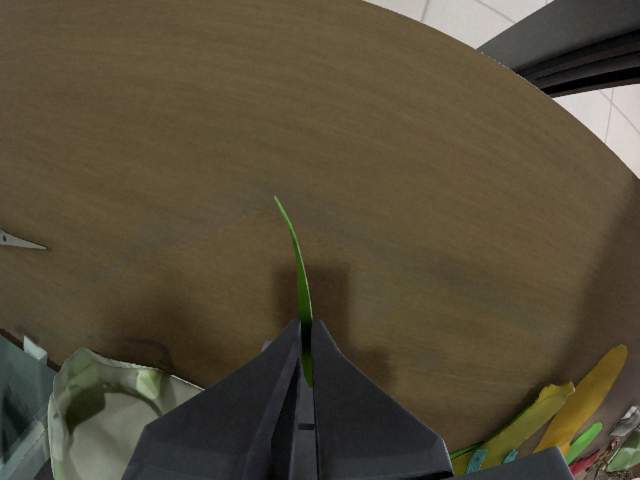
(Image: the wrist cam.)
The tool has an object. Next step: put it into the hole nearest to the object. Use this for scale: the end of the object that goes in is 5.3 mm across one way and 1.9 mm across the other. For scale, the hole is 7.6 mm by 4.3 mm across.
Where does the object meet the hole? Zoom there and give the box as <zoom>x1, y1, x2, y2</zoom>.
<zoom>240, 310, 390, 460</zoom>
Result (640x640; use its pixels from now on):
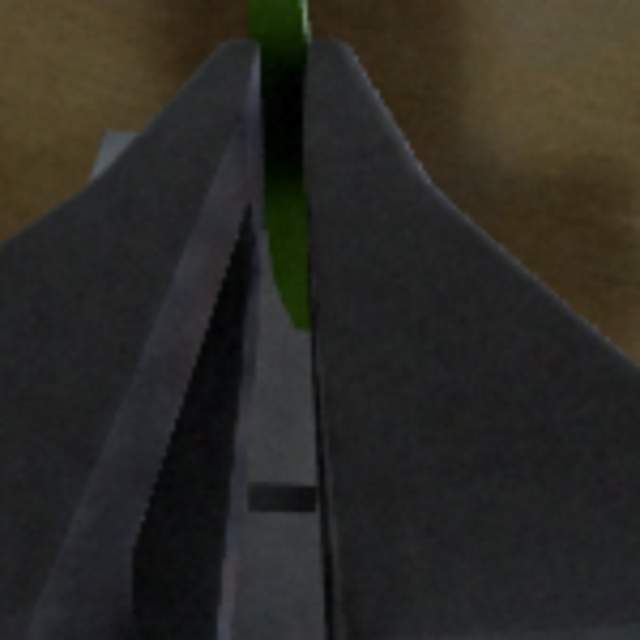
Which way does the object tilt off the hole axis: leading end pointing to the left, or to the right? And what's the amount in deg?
Right, 5.5 deg
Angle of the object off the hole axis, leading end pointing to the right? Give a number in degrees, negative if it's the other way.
5.5
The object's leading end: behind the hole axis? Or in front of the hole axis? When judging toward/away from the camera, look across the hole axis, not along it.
Behind
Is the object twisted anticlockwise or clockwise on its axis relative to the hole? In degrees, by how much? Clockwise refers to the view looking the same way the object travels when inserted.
Unclear from this view: probably between 9.0 deg clockwise and 20.0 deg anticlockwise. A closer look or another angle would help.
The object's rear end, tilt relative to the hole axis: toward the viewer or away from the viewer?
Toward
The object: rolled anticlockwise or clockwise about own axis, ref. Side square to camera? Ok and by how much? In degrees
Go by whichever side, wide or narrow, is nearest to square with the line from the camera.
Can't tell exactly from this view: somewhere between 27.0 deg clockwise and 1.0 deg anticlockwise. A closer look or another angle would help.
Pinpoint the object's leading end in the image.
[306, 324]
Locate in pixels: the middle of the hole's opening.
[282, 498]
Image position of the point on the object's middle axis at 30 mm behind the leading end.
[278, 96]
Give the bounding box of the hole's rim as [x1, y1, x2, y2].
[245, 482, 317, 513]
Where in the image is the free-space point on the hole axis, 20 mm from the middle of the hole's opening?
[283, 373]
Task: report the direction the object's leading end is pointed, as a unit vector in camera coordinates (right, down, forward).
[0.07, 0.94, 0.34]
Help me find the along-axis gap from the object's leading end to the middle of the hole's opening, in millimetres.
22.3 mm
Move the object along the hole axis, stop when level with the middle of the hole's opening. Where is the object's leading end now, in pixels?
[303, 464]
